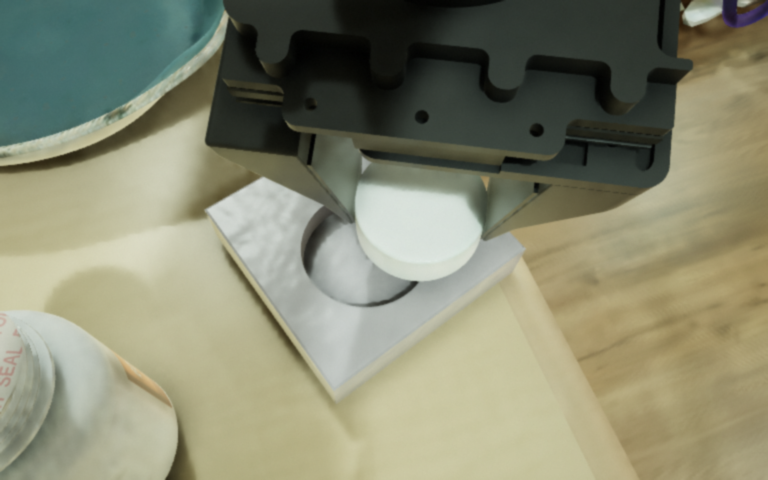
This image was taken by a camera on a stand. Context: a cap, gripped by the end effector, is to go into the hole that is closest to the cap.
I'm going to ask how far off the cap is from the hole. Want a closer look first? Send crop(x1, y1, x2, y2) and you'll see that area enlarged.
crop(200, 50, 620, 470)
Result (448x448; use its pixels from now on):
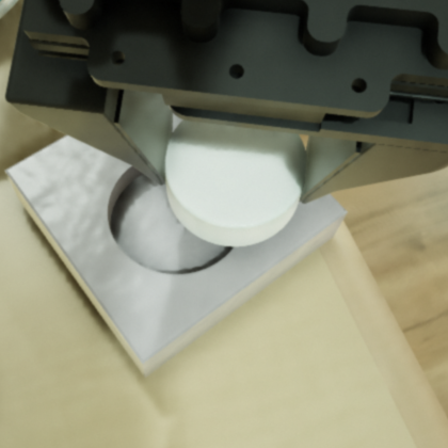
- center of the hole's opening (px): (176, 209)
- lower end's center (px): (233, 183)
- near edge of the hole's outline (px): (168, 273)
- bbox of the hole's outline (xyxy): [107, 151, 245, 273]
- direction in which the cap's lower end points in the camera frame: [0.01, 0.39, 0.92]
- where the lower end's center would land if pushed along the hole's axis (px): (231, 195)
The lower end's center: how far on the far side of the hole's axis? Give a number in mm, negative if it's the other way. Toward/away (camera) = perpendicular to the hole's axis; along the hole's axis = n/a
7.5
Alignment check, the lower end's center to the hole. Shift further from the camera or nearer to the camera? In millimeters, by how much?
nearer, 7.5 mm
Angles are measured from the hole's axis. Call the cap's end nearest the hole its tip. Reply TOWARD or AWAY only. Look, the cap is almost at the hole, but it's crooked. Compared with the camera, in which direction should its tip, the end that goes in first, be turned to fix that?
TOWARD
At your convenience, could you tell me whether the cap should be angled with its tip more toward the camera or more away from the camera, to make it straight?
Toward
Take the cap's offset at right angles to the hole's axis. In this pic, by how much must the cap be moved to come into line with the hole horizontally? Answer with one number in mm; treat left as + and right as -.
+18.0 mm
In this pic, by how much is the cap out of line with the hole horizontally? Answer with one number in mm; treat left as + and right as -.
-18.0 mm
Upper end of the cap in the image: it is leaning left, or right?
left
